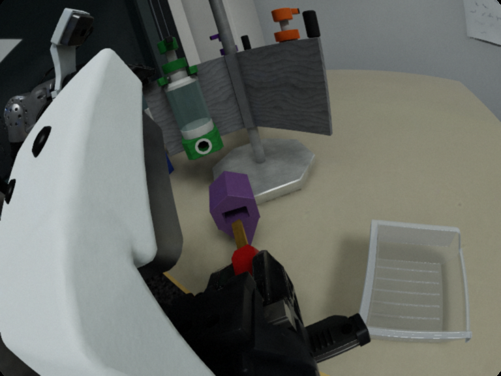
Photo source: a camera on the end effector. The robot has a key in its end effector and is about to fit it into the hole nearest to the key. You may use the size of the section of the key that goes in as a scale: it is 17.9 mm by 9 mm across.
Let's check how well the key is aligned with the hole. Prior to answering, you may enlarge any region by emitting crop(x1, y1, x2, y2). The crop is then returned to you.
crop(170, 180, 300, 310)
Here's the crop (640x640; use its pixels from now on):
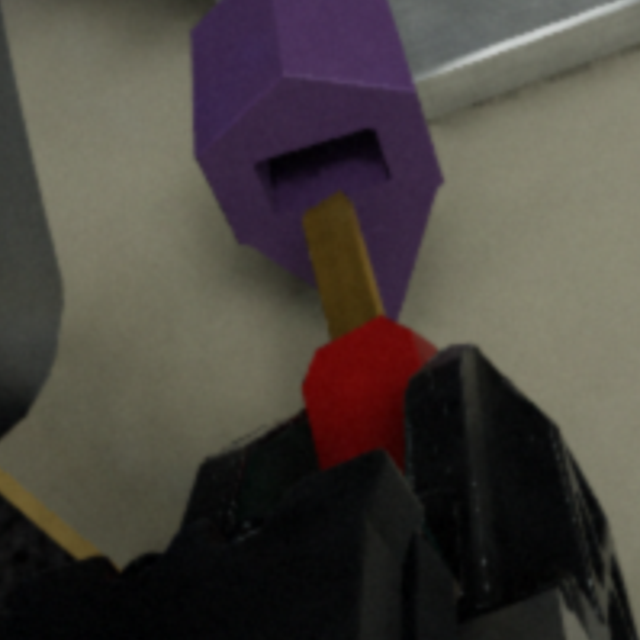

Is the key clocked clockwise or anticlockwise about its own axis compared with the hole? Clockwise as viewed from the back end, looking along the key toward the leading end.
Anticlockwise

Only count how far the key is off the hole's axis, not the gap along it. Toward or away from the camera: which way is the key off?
Toward the camera

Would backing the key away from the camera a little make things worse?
No

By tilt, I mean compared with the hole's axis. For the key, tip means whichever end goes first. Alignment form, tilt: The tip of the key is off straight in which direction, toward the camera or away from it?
The tip is off straight by 7° toward the camera.

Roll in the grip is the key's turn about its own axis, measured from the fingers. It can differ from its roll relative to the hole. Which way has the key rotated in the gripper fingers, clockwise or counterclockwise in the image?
Counterclockwise

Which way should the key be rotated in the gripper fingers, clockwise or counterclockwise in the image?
Clockwise
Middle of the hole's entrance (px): (323, 172)
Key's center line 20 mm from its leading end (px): (349, 297)
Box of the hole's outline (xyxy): [251, 126, 392, 216]
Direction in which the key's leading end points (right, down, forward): [-0.24, -0.64, 0.73]
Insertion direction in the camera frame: [-0.17, -0.56, 0.81]
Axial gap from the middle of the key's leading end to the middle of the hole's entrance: 15 mm
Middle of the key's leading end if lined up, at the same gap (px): (333, 229)
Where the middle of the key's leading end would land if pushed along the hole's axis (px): (314, 146)
